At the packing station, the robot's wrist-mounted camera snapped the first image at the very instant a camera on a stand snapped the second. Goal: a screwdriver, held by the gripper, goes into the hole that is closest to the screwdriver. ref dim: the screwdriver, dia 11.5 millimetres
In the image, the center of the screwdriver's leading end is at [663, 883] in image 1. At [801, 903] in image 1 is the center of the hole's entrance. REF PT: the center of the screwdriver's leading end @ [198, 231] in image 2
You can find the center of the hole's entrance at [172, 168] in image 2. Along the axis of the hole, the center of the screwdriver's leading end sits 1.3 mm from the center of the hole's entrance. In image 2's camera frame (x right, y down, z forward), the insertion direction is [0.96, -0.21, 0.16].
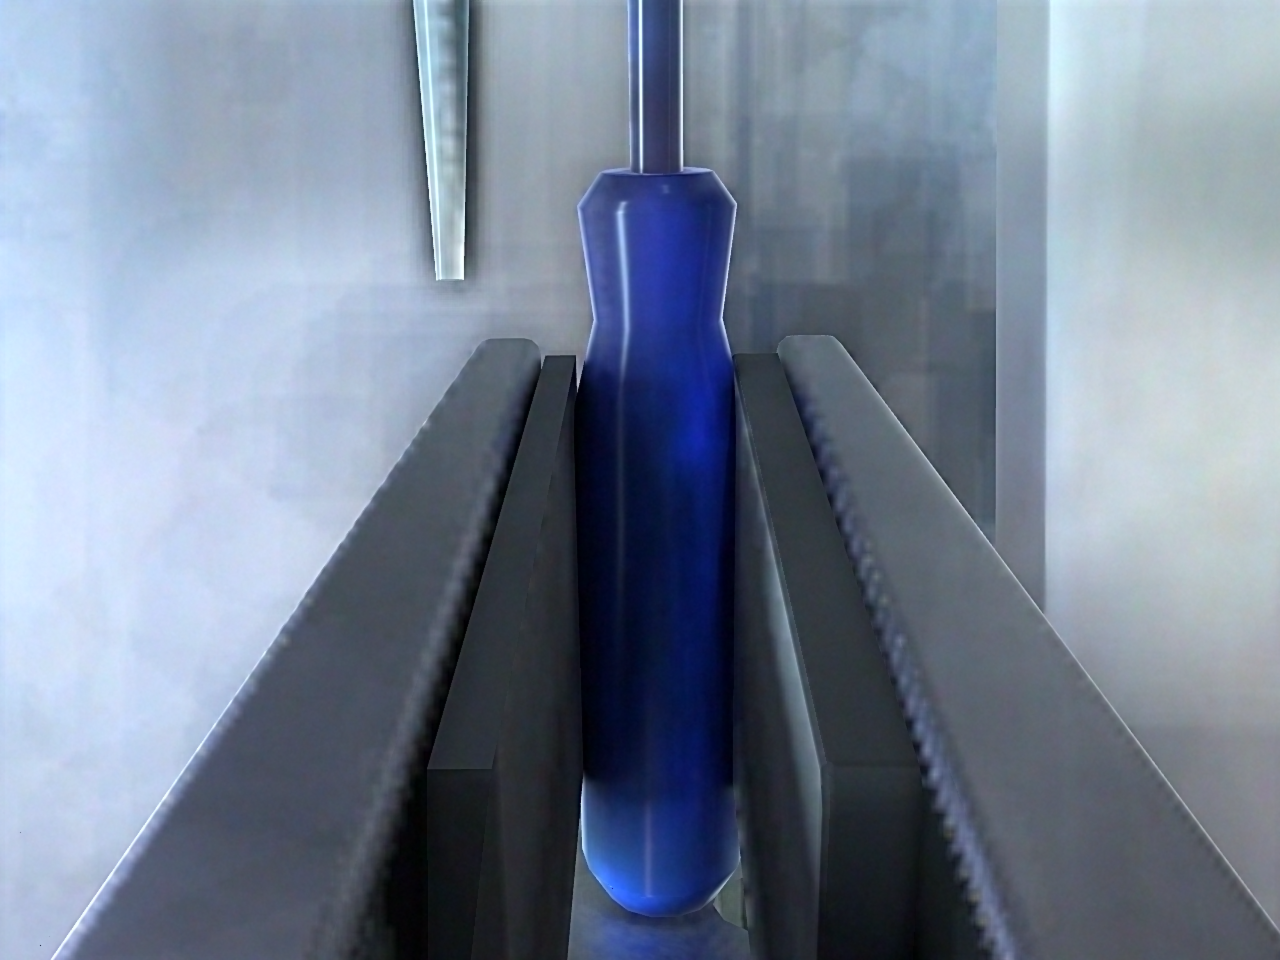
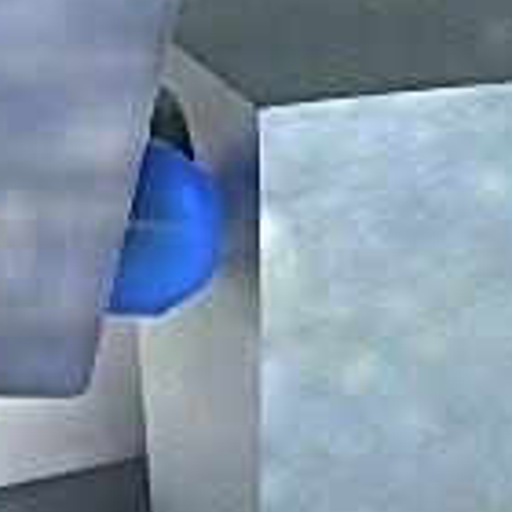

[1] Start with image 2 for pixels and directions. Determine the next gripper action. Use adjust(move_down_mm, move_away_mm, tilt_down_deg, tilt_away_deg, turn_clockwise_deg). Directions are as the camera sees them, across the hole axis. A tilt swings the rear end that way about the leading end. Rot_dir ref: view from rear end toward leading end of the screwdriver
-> adjust(-4.6, 8.7, 12, 5, 0)
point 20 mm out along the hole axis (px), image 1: [799, 626]
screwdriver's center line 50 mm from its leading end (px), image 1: [658, 172]
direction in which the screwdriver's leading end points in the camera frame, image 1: [0.01, 0.95, 0.31]
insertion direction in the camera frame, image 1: [0.02, 1.00, 0.08]
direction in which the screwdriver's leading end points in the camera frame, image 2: [0.96, -0.02, 0.29]
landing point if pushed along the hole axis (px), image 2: [217, 228]
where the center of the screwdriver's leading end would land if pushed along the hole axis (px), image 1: [663, 901]
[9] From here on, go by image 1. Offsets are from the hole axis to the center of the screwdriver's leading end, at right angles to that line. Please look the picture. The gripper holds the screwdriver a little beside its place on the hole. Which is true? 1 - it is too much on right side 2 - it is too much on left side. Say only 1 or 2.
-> 2
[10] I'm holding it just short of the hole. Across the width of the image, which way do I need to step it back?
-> To the right.
